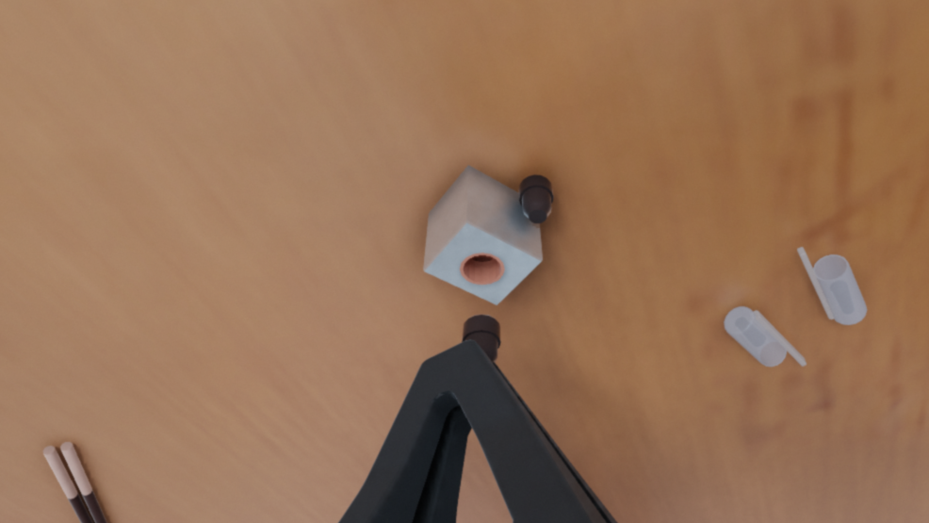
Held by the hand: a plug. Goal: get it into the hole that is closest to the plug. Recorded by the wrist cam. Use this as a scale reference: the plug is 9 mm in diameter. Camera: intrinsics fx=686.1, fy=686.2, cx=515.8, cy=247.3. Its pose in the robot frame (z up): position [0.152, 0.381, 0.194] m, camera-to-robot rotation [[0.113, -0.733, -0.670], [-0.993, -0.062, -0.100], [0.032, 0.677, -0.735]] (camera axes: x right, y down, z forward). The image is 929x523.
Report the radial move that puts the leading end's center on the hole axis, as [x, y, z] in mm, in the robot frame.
[2.6, 0.2, 0.0]
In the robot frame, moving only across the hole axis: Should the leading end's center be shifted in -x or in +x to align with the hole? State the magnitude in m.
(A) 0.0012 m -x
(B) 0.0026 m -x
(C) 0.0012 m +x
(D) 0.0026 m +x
D
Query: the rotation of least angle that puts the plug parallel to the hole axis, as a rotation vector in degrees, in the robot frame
[1, 1, 0]
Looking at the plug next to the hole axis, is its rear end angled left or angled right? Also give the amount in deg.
left, 1°
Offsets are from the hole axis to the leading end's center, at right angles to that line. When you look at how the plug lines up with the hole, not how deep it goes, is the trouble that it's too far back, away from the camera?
Yes
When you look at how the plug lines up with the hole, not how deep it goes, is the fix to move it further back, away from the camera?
No
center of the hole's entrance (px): (482, 269)
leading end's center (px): (481, 324)
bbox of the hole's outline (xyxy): [463, 255, 500, 282]
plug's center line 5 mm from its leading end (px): (481, 340)
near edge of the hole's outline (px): (482, 255)
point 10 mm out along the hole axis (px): (482, 297)
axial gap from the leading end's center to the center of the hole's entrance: 0.0165 m
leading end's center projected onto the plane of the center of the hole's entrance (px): (482, 276)
